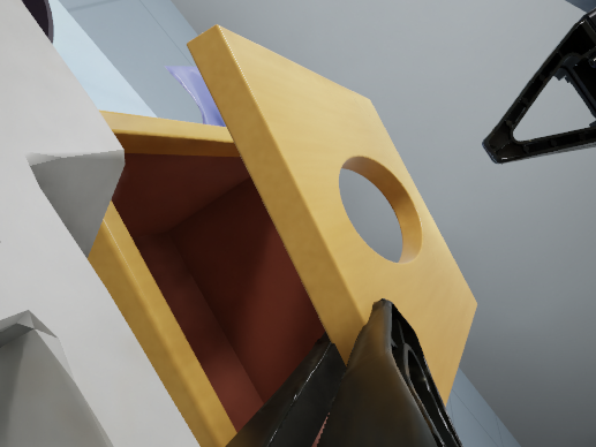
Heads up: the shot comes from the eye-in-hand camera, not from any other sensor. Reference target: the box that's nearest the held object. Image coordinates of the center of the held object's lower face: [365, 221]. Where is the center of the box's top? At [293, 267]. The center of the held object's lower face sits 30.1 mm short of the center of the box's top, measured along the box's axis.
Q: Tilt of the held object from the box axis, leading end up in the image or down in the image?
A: up

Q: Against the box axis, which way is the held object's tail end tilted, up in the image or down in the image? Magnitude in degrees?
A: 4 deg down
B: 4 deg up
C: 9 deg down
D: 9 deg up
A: A

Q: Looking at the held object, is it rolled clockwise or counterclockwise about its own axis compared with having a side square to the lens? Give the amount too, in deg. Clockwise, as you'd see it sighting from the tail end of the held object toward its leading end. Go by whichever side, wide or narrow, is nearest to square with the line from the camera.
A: clockwise, 2 deg

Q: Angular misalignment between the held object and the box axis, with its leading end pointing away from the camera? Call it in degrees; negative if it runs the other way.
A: 0
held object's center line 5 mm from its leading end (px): [378, 214]
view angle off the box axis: 67 deg
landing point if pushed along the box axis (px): [293, 266]
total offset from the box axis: 0 mm
